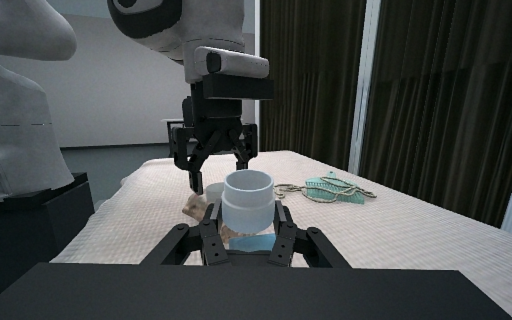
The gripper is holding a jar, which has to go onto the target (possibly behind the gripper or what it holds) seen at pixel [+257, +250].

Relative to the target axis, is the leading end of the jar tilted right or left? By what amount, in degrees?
left, 1.8°
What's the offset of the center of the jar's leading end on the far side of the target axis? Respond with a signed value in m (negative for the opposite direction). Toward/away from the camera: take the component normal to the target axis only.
+0.012
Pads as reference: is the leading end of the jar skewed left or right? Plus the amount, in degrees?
right, 1.5°
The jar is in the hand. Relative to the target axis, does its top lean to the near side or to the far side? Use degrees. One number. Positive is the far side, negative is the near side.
-7.8
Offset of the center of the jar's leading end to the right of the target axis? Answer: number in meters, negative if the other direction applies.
-0.008
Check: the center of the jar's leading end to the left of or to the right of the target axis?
left
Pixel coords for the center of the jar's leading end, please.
(248, 216)
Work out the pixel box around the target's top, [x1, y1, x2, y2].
[228, 232, 291, 273]
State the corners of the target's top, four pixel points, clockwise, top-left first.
(228, 238), (275, 232), (291, 264), (232, 273)
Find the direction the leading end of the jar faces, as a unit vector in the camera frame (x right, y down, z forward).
[-0.03, 0.93, 0.36]
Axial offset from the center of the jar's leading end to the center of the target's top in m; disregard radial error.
0.028 m
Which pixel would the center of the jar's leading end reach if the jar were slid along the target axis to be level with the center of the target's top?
(248, 242)
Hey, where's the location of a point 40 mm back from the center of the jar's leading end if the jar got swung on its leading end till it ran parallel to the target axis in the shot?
(247, 177)
